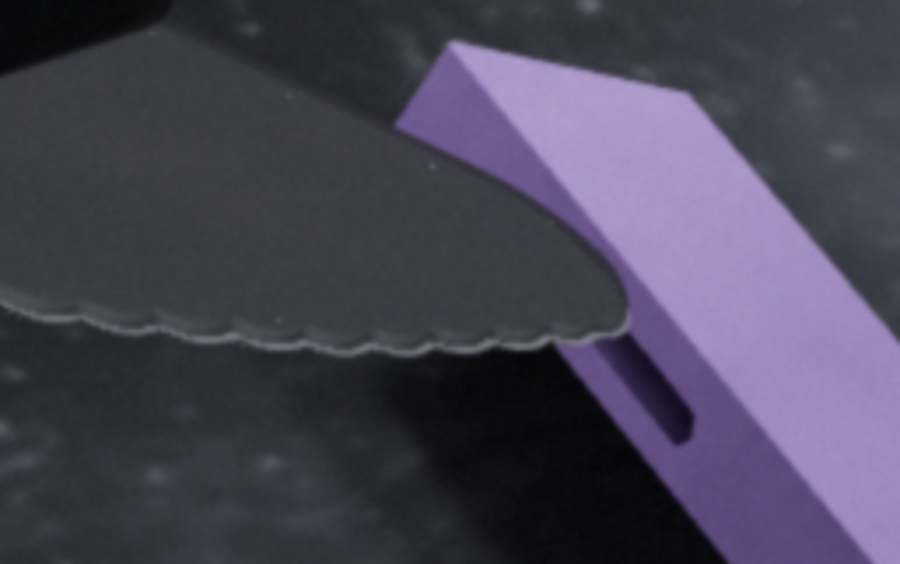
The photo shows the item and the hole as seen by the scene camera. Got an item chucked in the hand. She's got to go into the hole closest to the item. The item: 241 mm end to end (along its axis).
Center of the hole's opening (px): [614, 342]
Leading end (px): [612, 267]
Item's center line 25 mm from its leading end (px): [388, 225]
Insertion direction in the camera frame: [0.67, 0.14, 0.73]
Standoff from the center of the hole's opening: 8.7 mm
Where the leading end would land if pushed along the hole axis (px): [686, 281]
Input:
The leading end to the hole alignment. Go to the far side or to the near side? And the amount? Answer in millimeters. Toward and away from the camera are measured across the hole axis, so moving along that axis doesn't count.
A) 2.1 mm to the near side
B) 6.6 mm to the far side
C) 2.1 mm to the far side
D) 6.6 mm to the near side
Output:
B
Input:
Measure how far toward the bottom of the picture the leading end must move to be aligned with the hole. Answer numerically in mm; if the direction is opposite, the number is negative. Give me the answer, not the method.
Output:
5.8
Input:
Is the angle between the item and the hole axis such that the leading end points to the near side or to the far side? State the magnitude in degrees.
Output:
1 deg to the near side
